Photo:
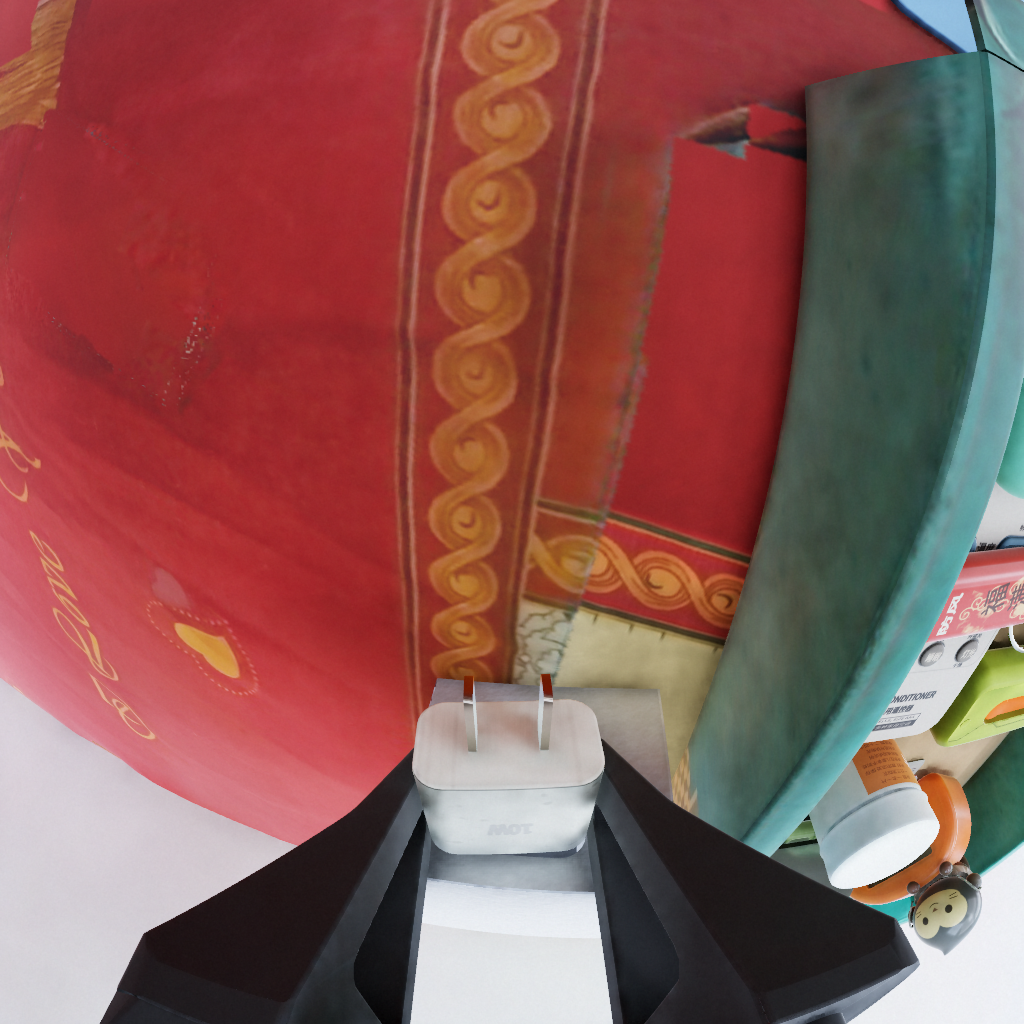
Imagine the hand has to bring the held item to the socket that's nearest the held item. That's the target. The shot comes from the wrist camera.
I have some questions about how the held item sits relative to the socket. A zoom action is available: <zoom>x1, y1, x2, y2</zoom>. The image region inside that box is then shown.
<zoom>380, 630, 670, 920</zoom>
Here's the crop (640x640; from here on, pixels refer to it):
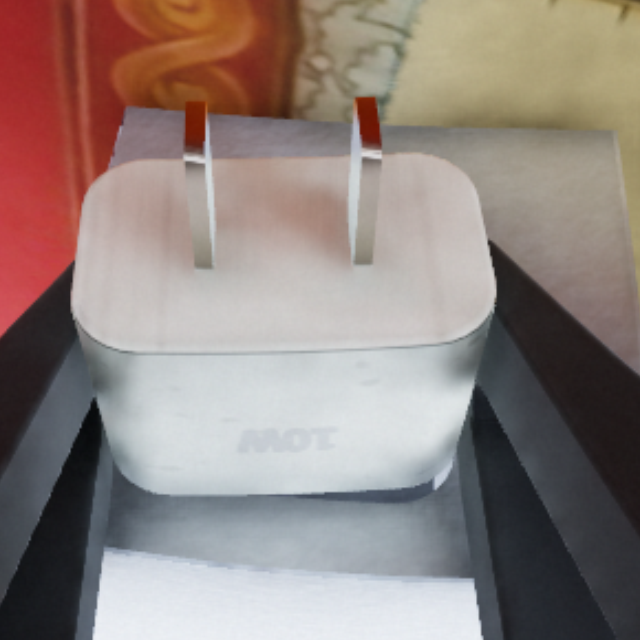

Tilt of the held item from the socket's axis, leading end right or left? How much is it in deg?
left, 1°

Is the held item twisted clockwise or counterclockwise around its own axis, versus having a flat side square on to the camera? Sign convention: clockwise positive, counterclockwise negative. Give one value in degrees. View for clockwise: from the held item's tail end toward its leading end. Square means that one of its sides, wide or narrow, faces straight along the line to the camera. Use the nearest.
-2

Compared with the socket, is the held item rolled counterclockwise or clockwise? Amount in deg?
counterclockwise, 8°

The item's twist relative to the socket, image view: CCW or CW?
CCW

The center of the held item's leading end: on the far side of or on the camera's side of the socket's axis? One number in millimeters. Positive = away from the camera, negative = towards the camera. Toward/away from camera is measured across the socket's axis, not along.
-2

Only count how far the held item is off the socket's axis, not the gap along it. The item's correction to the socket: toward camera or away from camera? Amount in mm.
Away from camera, 2 mm.

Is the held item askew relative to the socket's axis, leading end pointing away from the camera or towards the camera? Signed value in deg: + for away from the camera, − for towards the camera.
-1

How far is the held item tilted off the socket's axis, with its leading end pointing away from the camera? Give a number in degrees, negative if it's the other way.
-1

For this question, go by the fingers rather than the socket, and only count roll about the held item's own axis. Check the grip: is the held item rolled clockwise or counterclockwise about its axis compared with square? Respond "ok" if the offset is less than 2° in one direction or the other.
ok

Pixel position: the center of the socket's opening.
x=285, y=406

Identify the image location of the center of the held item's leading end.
x=283, y=410

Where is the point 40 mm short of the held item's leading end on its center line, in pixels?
x=282, y=174

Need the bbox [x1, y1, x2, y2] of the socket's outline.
[112, 313, 454, 503]

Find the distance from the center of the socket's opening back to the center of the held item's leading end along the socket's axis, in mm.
2 mm

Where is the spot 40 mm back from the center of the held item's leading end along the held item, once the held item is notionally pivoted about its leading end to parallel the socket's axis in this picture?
x=270, y=185

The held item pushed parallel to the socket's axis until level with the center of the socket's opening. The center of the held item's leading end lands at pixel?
x=283, y=418
